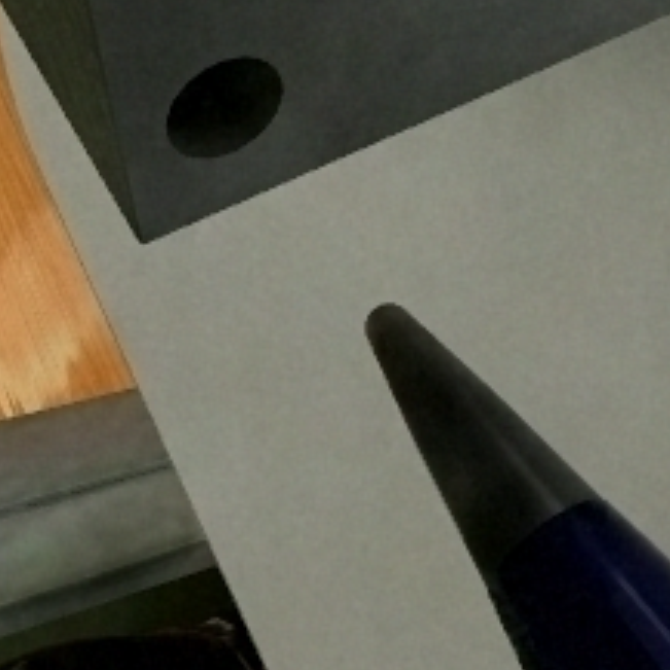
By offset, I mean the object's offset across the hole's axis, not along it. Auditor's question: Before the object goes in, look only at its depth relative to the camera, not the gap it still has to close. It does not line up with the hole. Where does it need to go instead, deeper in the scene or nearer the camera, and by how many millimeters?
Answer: Nearer the camera, 2.8 mm

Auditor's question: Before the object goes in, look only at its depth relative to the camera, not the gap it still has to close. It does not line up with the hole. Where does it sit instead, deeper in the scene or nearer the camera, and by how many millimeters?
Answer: Deeper in the scene, 2.8 mm

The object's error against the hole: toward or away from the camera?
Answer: Away
